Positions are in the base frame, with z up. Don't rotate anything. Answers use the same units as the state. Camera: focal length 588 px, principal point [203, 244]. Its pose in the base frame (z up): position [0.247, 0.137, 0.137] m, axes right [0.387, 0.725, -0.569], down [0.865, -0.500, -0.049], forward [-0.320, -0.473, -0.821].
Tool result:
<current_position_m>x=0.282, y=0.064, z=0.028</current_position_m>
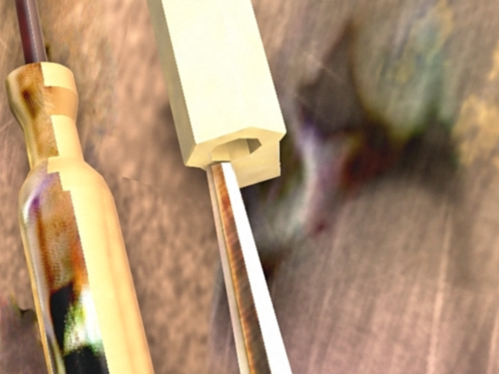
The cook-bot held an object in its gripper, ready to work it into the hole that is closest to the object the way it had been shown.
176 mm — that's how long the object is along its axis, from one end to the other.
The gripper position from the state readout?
x=0.282, y=0.064, z=0.028
